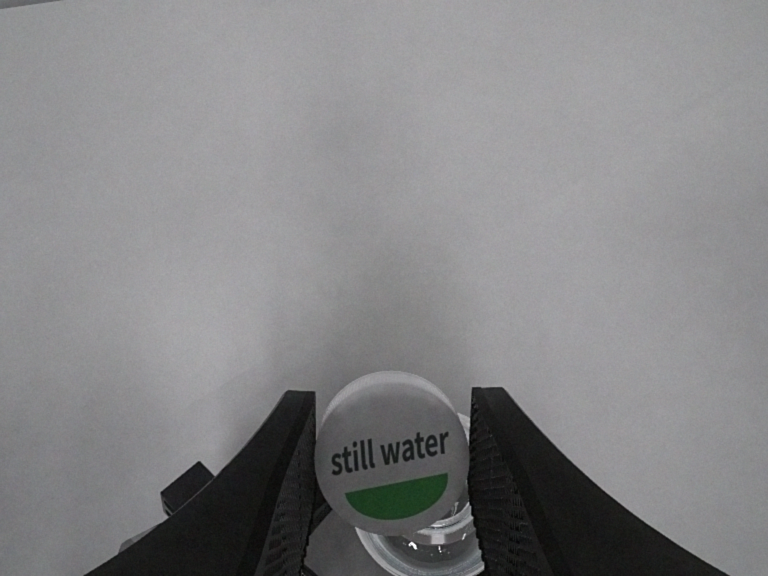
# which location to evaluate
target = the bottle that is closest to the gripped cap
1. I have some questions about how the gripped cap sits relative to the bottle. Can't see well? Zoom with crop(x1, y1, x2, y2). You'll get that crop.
crop(260, 256, 580, 576)
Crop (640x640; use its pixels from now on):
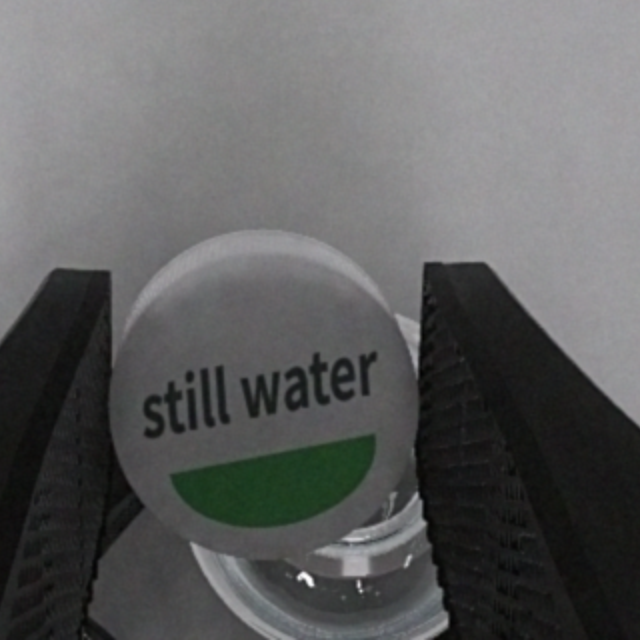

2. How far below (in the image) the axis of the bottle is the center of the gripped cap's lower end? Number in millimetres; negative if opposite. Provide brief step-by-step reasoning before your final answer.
Lower end at (261, 372), bottle at (345, 430)
Gap along the axis ≈ 15.2 mm
Pushed straight on, it lands at (269, 391)
Its miss has a component of 39.5 px toward the top of the picture
Scale that way ≈ 8.7 px/mm
Offset = 39.5 / 8.7 = 4.5 mm
So: -4.5

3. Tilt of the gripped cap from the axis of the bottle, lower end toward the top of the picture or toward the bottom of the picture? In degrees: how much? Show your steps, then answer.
Lower end at (261, 372)
10 mm back along its center line: (264, 403)
If it were straight, that would be at (255, 358)
The difference has a component of 44.4 px toward the bottom of the picture
At about 10.26 px/mm, that's 44.4 / 10.26 = 4.3 mm
Its tail end leans asin(4.3 / 10) = 25° that way, so its lower end points toward the top of the picture
So: 25° up
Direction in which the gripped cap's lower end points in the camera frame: [-0.02, -0.04, 1.00]
